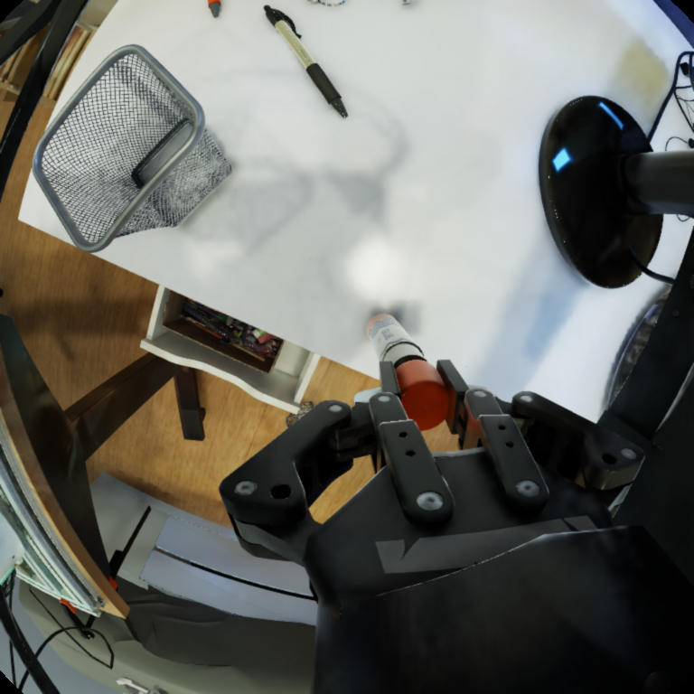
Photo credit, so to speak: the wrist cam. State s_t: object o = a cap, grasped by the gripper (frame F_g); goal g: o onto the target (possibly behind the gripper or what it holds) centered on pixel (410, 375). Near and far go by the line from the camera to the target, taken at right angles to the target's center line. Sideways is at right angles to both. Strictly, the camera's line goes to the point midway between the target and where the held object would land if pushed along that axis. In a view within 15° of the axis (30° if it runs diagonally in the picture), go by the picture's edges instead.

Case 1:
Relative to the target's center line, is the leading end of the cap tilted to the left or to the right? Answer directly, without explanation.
right
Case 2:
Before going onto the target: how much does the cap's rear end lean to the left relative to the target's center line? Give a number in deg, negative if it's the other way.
4.8
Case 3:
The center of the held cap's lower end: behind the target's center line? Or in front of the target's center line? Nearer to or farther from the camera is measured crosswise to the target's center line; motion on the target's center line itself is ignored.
behind
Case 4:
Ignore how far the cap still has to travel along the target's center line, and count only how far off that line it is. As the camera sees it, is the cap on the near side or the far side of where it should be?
the far side
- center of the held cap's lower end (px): [414, 383]
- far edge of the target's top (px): [420, 391]
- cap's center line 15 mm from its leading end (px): [420, 398]
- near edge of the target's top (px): [400, 358]
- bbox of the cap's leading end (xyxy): [389, 359, 440, 406]
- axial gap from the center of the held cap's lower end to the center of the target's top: 8.2 mm
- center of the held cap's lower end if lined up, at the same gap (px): [414, 381]
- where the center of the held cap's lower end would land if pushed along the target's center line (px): [411, 377]
